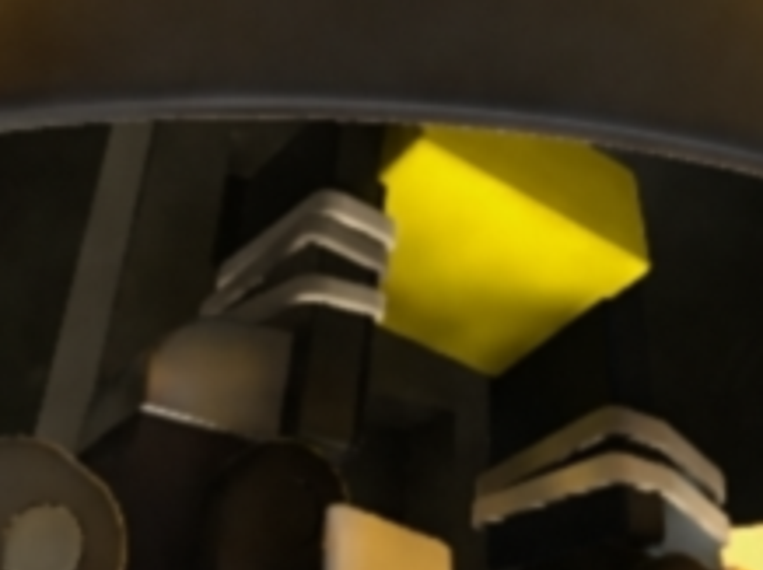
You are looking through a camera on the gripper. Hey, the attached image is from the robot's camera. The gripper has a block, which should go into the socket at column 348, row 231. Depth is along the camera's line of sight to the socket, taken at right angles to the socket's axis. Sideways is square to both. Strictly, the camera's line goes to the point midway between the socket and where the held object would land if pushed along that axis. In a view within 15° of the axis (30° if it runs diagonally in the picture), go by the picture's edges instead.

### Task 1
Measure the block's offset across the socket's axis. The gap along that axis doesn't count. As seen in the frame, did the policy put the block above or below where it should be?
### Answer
Below

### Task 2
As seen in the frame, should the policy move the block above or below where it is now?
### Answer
Above

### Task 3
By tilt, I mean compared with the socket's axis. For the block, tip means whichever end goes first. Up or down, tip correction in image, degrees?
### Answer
Up 5°

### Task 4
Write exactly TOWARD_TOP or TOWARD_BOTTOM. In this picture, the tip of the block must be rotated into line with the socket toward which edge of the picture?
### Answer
TOWARD_TOP

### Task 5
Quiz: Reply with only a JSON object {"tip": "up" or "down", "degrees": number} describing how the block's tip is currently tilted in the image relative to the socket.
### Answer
{"tip": "down", "degrees": 5}

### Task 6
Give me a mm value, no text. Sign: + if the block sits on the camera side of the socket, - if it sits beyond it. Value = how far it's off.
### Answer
8.3

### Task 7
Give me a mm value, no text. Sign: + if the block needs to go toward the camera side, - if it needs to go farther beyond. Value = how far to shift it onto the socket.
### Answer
-8.3

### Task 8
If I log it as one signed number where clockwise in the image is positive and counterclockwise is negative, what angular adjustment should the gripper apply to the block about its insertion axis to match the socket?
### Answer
-7°

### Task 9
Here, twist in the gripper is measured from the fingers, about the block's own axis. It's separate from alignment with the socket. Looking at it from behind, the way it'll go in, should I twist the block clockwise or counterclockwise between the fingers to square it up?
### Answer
counterclockwise

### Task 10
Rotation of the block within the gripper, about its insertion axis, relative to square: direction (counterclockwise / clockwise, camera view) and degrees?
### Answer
clockwise, 5°

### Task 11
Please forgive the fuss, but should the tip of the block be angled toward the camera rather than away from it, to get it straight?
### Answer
No
